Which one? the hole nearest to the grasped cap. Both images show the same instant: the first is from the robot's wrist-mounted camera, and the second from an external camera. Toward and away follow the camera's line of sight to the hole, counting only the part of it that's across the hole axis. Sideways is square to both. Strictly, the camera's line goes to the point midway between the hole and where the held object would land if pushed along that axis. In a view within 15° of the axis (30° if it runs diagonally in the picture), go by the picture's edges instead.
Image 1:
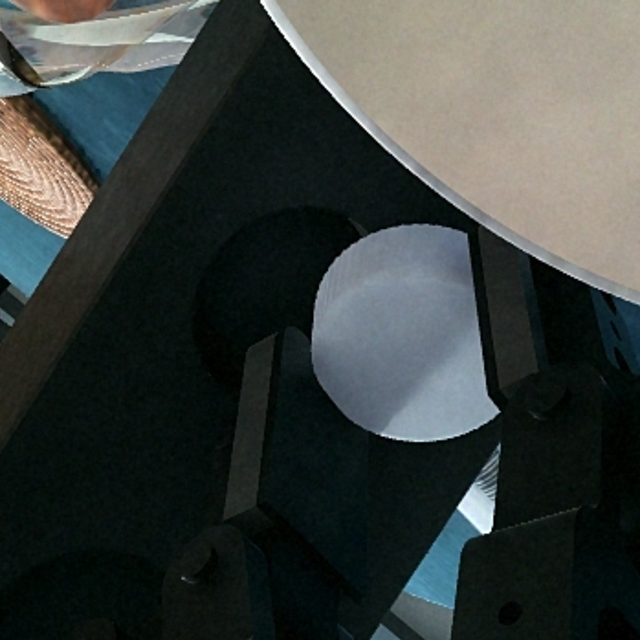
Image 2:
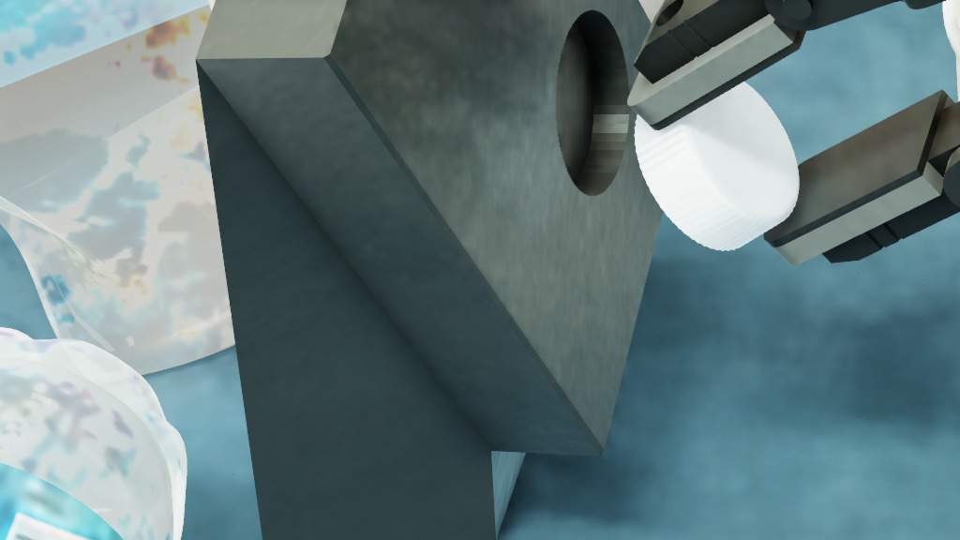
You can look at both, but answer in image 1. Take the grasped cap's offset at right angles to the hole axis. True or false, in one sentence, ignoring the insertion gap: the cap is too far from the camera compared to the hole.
True, it is too far from the camera.

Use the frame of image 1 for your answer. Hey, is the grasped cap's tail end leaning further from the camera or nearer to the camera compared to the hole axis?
nearer

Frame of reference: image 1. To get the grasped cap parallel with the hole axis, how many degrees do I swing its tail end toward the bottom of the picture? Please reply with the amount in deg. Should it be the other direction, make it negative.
-28

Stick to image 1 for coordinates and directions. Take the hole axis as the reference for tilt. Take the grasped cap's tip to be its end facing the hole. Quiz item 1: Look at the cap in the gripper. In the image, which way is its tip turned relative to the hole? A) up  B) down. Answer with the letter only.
A
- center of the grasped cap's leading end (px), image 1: [420, 315]
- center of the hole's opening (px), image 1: [295, 310]
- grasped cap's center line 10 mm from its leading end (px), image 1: [420, 353]
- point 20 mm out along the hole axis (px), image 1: [348, 354]
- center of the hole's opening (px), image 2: [593, 103]
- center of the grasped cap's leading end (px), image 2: [695, 172]
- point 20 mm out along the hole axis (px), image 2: [696, 102]
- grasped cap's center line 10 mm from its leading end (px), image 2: [735, 148]
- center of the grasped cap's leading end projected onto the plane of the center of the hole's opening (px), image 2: [602, 171]
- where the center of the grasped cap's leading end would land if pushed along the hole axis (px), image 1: [368, 278]
